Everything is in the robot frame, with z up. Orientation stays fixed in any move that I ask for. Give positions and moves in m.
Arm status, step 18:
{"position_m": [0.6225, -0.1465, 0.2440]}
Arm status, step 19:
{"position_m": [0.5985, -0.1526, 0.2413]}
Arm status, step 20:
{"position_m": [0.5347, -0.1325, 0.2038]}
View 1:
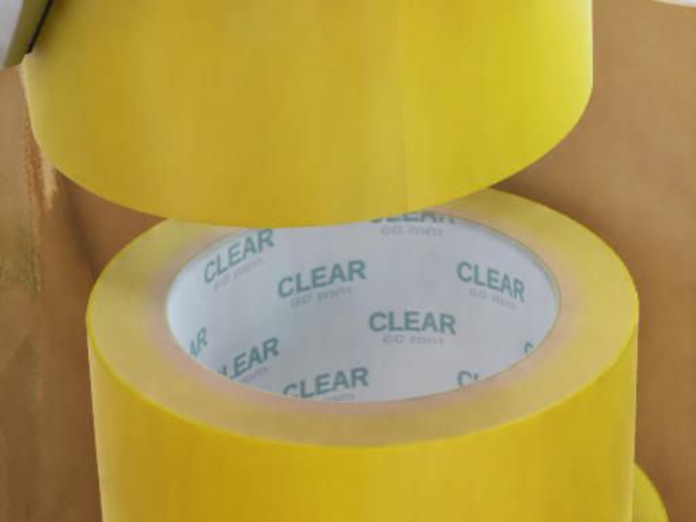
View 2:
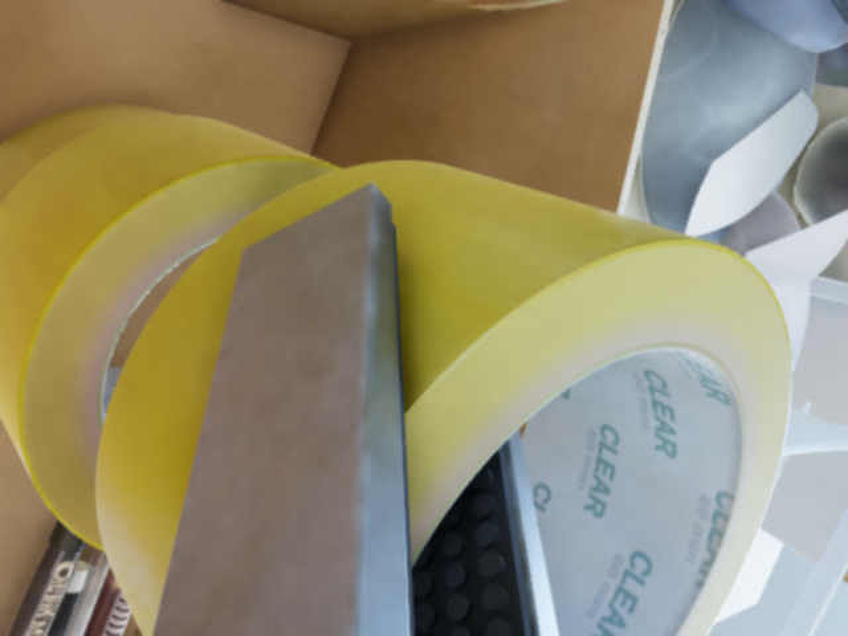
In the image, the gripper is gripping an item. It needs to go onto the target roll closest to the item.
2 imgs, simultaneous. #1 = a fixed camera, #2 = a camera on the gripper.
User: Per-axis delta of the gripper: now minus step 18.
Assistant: [-0.0878, 0.0140, -0.0402]

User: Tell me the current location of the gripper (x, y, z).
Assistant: [0.5347, -0.1325, 0.2038]

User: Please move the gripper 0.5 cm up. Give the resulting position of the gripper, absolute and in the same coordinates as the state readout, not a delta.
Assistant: [0.5347, -0.1325, 0.2088]
